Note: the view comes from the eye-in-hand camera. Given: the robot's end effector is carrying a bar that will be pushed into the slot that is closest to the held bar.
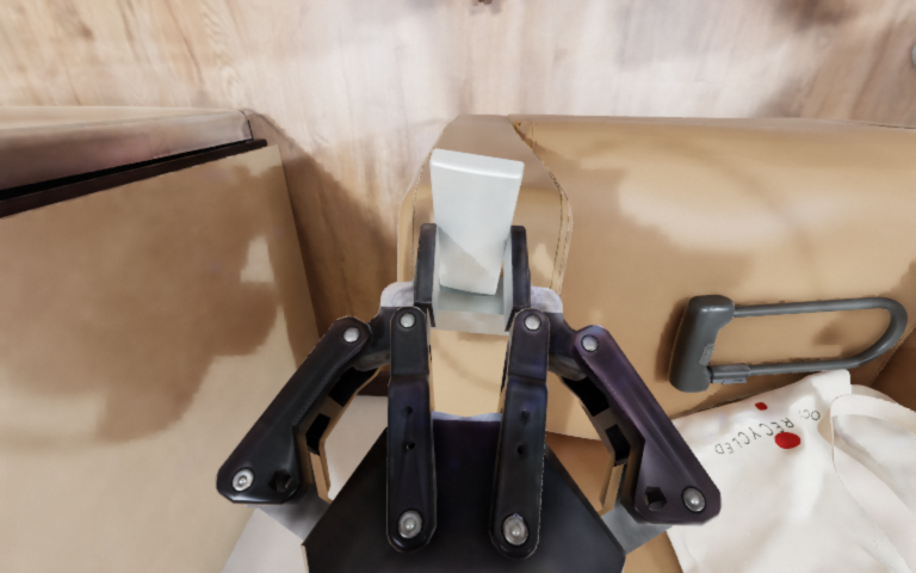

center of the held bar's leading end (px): (467, 285)
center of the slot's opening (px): (466, 288)
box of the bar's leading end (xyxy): [440, 275, 496, 295]
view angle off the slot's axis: 35°
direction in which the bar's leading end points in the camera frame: [-0.01, 0.43, 0.90]
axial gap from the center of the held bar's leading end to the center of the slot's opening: 4 mm
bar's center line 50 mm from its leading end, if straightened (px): (471, 217)
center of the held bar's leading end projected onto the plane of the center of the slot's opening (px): (467, 289)
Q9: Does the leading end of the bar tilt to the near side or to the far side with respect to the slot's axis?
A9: far side
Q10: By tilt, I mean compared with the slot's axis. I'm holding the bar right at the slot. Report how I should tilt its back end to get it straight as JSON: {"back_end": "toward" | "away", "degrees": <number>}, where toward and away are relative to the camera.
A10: {"back_end": "away", "degrees": 9}
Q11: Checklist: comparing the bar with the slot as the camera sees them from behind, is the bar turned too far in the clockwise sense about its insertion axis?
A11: Yes
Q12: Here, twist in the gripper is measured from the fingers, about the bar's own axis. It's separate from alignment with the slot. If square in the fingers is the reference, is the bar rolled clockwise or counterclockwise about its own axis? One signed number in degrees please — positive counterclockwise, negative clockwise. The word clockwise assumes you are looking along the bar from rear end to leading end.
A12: -9
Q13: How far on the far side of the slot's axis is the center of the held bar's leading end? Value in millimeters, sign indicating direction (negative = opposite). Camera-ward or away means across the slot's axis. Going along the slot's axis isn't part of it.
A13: -1
